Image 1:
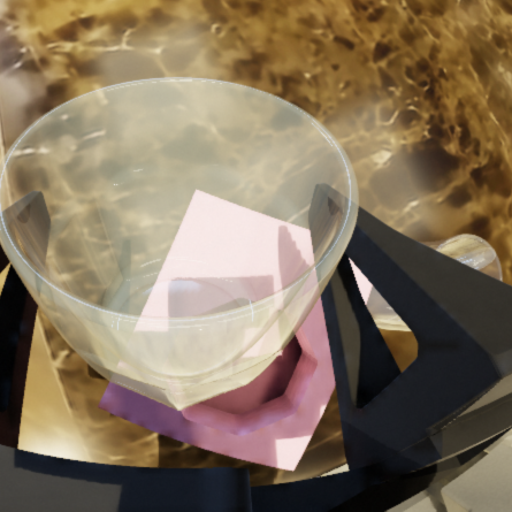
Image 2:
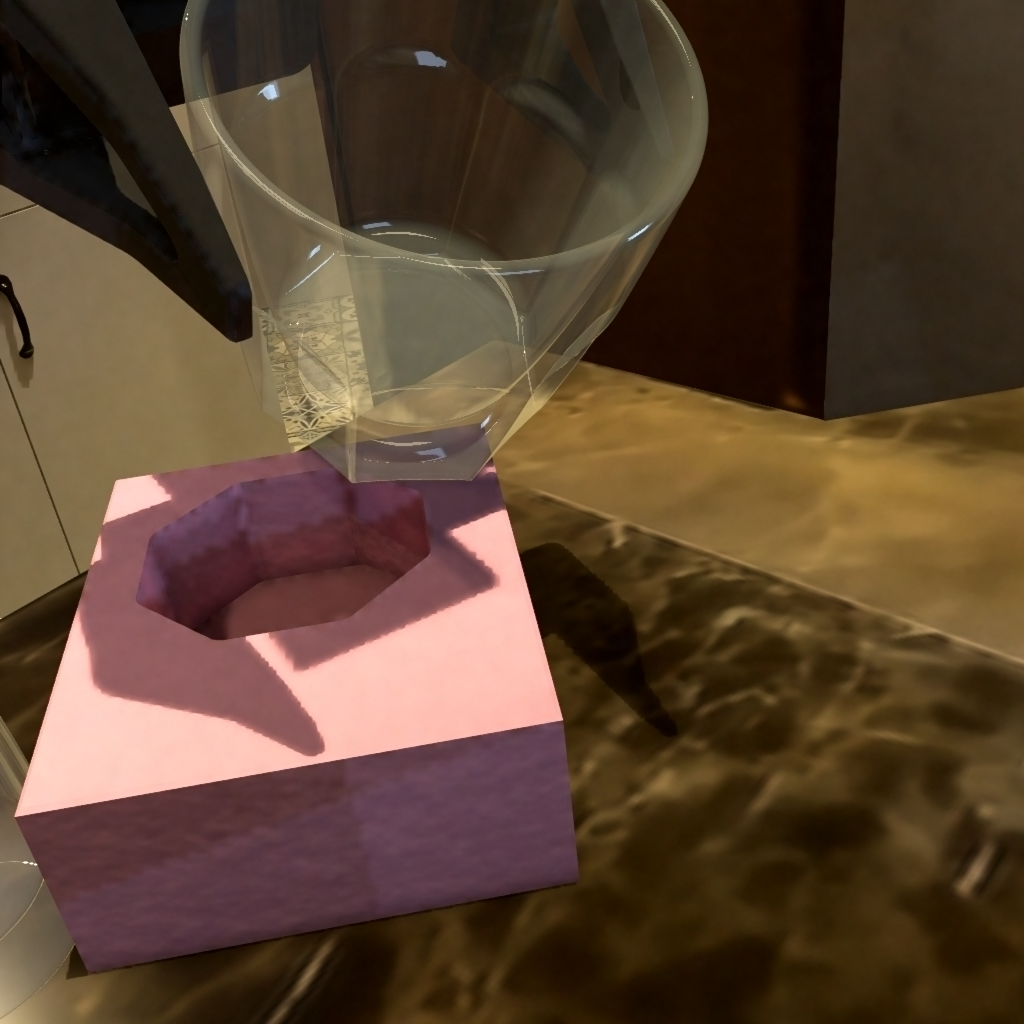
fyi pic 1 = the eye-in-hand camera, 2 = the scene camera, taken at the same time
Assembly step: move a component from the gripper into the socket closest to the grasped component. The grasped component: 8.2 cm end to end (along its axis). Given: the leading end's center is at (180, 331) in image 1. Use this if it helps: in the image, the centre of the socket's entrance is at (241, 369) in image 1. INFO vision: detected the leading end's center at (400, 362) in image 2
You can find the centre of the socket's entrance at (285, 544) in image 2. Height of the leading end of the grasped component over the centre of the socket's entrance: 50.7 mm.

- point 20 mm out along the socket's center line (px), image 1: (245, 380)
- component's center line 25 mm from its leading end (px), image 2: (413, 291)
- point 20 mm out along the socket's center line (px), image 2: (268, 474)
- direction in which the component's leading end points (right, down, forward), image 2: [-0.19, 0.43, 0.88]
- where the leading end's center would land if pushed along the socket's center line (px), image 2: (432, 558)
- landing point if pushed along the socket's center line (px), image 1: (186, 315)
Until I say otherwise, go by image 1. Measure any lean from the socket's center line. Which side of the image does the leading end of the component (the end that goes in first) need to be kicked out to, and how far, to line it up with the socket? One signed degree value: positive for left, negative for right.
-1.5°
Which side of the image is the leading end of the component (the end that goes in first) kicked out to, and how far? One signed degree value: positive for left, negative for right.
1.5°
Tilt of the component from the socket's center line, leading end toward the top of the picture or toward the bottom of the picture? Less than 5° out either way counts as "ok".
down
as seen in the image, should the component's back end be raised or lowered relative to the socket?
it should be lowered.
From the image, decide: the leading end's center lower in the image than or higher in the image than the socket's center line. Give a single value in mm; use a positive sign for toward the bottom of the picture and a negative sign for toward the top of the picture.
-29
